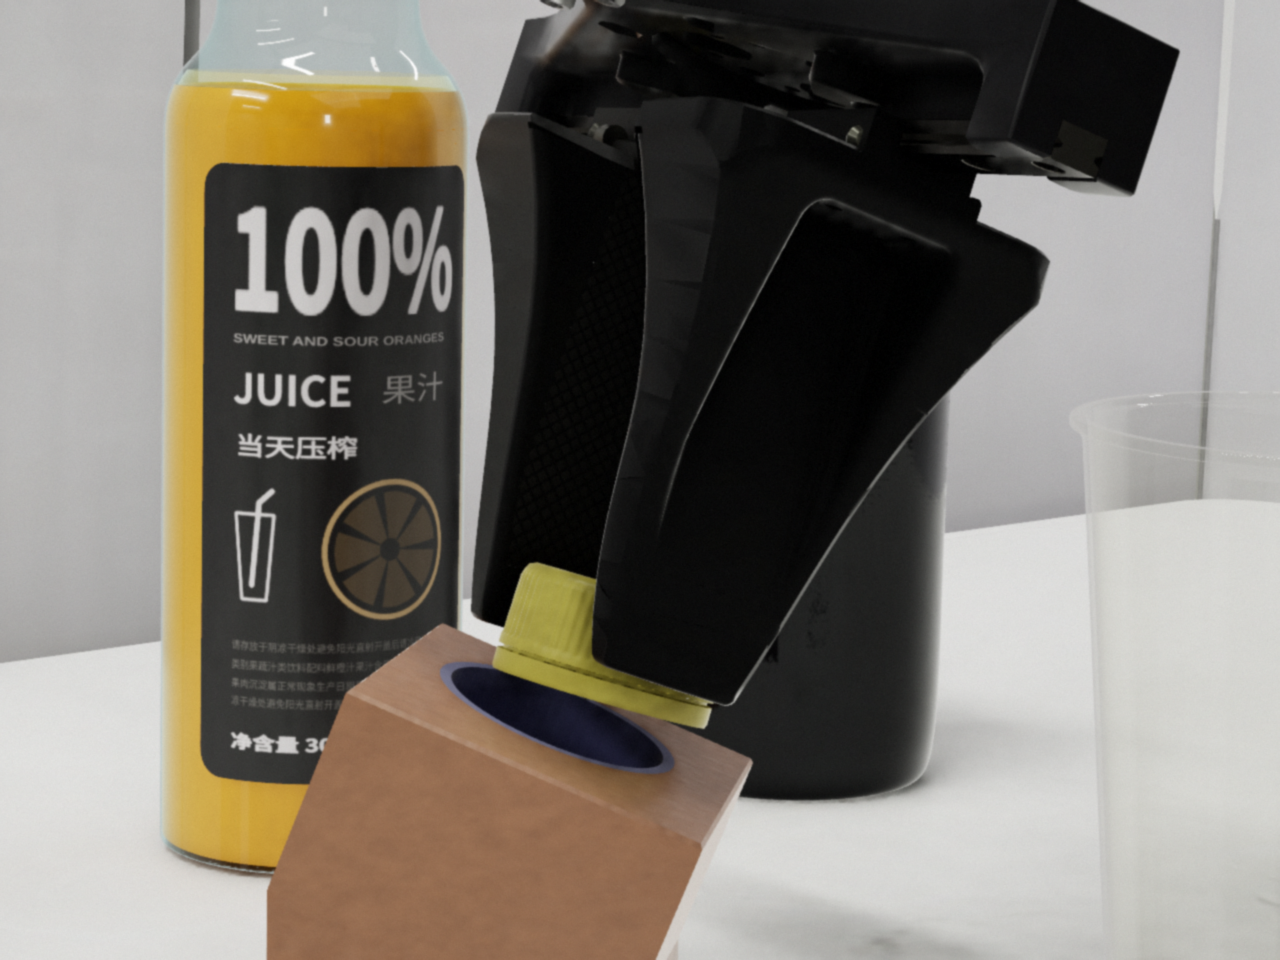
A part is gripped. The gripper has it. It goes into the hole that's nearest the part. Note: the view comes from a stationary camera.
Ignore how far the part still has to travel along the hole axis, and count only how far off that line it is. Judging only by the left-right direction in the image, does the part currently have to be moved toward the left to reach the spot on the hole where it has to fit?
Yes
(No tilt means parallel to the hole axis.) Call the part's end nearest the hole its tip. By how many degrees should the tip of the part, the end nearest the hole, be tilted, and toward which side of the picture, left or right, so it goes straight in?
6° to the left
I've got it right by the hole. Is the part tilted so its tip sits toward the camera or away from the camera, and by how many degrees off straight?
Tip toward the camera, 11°
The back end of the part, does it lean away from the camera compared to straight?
Yes
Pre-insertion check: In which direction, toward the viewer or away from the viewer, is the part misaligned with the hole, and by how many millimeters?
Toward the viewer, 1.2 mm
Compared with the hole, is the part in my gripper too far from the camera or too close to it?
It's too close to the camera.
